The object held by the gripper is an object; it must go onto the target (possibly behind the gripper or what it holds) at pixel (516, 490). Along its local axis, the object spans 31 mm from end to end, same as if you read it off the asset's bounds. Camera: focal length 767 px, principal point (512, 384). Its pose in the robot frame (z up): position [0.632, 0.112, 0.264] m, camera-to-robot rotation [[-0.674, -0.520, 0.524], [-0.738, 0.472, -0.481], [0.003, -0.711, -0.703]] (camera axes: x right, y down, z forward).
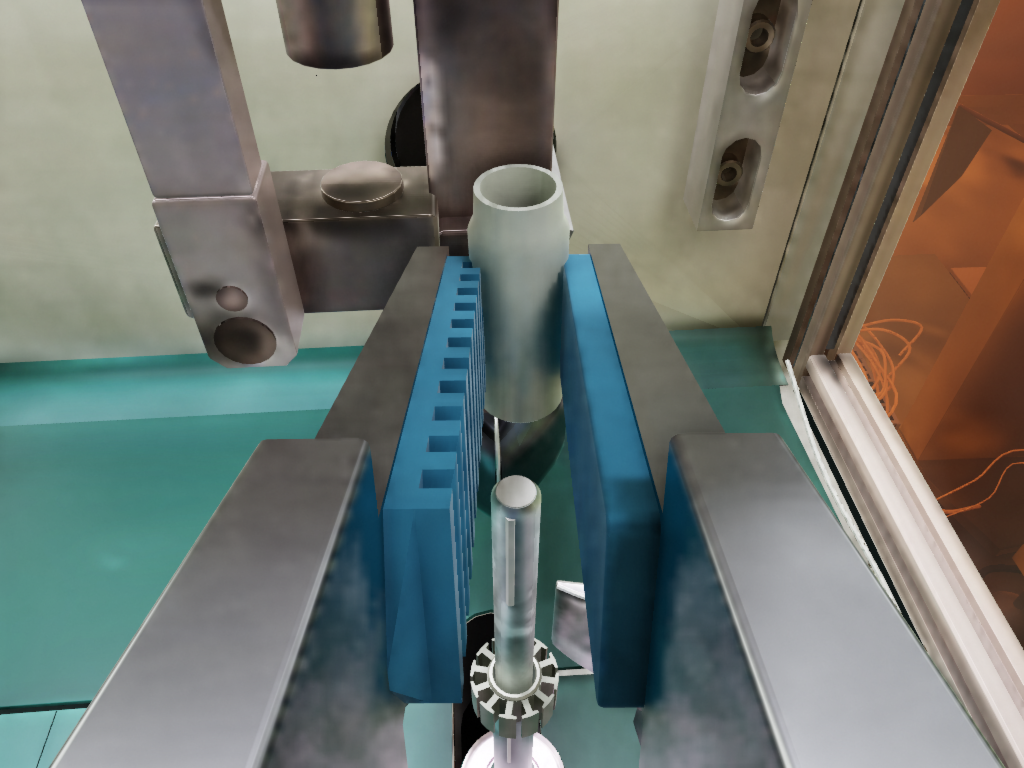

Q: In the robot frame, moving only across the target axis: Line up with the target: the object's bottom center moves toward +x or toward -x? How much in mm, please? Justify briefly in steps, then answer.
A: Move to the right ≈ -0.4 mm, along [-0.69, -0.73, 0.00]
Move further from the camera ≈ -2.2 mm, along [0.73, -0.69, 0.00]
x: -0.4 × -0.69 + -2.2 × 0.73 = -1.3 mm
=> 1.3 mm -x

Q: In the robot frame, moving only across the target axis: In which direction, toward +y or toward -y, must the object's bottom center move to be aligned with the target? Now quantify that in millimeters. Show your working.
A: Move to the right ≈ -0.4 mm, along [-0.69, -0.73, 0.00]
Move further from the camera ≈ -2.2 mm, along [0.73, -0.69, 0.00]
y: -0.4 × -0.73 + -2.2 × -0.69 = 1.8 mm
=> 1.8 mm +y

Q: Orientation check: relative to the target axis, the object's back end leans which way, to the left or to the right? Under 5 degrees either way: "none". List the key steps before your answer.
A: Bottom at (520, 394)
30 mm back along its center line: (517, 190)
If it were straight, that would be at (523, 190)
The difference has a component of 5.6 px to the left
At about 9.7 px/mm, that's 5.6 / 9.7 = 0.6 mm
Its back end leans asin(0.6 / 30) = 1° that way, so its bottom points to the right
=> none

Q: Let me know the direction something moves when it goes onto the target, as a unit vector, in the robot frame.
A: [0.00, 0.00, -1.00]

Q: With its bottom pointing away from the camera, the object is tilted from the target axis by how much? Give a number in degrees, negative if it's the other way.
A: 0

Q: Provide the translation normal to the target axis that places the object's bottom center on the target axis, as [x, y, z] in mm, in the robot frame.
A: [-1.4, 1.8, 0.0]

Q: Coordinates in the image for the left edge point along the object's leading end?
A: (478, 394)

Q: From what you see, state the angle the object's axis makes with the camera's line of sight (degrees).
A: 44

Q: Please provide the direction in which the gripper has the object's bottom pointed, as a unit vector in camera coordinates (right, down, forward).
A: [0.02, 0.71, 0.71]

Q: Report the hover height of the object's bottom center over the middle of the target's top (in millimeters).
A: 17.7

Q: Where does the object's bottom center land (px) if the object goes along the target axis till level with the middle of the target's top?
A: (519, 478)
